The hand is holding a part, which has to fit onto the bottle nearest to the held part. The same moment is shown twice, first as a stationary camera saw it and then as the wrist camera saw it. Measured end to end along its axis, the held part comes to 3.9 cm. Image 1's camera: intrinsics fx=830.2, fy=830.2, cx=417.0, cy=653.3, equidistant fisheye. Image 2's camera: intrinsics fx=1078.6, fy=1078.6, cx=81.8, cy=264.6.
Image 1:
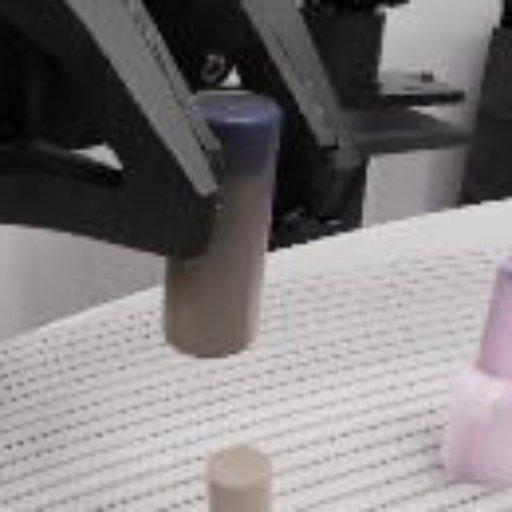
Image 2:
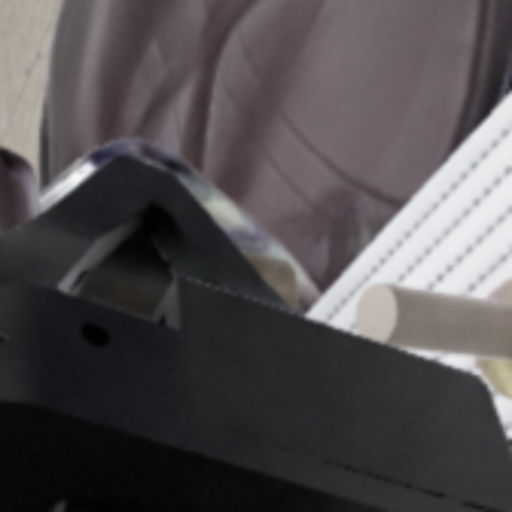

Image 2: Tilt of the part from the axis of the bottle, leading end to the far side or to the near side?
near side

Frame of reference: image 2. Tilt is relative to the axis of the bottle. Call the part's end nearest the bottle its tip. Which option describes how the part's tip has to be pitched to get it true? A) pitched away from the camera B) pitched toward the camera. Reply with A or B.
A

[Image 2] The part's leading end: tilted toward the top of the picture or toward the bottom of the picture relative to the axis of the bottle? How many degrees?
down, 5°

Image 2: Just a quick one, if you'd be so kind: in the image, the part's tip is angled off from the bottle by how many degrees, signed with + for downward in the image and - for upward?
+5°

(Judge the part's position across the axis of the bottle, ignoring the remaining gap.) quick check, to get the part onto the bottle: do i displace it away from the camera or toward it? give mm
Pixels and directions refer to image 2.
away from the camera, 4.8 mm

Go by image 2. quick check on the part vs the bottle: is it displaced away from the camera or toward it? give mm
toward the camera, 4.8 mm
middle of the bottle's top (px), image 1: [239, 466]
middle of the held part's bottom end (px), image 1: [210, 333]
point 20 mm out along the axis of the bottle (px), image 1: [238, 368]
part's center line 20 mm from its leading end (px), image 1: [218, 221]
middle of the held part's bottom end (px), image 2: [276, 303]
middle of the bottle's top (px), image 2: [375, 314]
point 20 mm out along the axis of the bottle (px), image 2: [287, 303]
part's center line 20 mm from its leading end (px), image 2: [173, 280]
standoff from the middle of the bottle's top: 25.7 mm
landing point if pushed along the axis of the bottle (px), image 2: [392, 318]
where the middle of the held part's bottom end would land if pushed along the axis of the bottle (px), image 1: [213, 461]
